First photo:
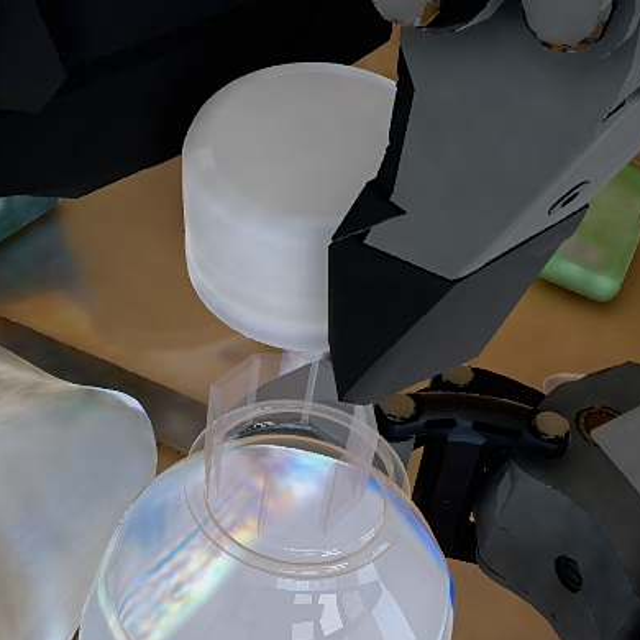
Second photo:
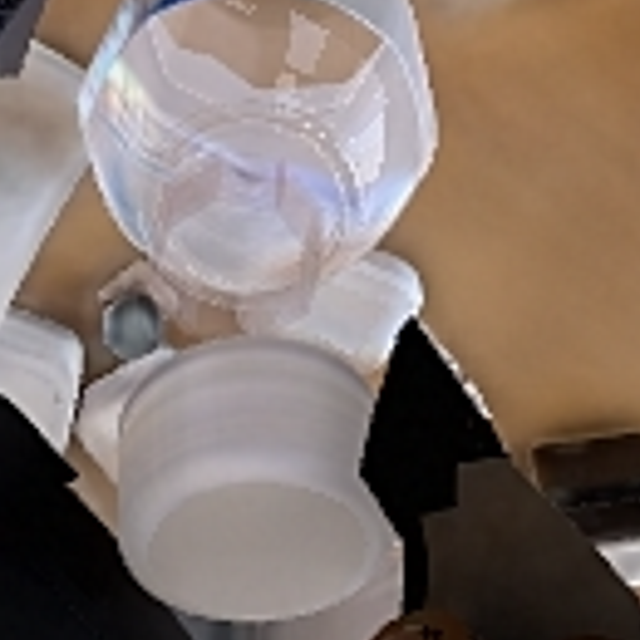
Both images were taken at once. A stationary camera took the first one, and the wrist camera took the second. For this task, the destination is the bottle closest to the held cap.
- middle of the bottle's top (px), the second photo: [232, 272]
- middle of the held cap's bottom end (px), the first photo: [313, 256]
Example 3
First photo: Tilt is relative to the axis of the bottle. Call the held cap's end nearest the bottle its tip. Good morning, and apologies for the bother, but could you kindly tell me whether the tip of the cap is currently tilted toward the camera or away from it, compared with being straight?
Away
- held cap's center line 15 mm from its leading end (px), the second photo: [256, 535]
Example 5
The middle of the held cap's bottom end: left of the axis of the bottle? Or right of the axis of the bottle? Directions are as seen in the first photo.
left
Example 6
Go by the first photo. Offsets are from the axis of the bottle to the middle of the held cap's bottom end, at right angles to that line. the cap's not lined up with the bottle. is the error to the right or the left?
to the left
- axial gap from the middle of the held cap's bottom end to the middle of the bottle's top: 30.5 mm
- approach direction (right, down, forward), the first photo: [-0.14, 0.66, 0.74]
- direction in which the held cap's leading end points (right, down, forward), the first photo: [-0.04, 0.56, 0.83]
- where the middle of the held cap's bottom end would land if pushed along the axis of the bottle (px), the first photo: [284, 431]
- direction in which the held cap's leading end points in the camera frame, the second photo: [-0.05, -0.71, 0.70]
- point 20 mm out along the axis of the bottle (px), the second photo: [222, 358]
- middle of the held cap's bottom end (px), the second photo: [249, 430]
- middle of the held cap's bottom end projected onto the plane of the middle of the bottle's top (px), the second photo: [260, 288]
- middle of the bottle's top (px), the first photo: [293, 410]
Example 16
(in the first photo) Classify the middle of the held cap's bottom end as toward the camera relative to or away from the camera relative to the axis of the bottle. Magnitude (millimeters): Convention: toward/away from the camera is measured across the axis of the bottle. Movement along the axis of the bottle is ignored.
toward, 4.4 mm
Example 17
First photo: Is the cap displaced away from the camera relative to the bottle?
No
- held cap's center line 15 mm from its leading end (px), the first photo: [316, 158]
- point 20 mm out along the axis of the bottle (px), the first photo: [312, 301]
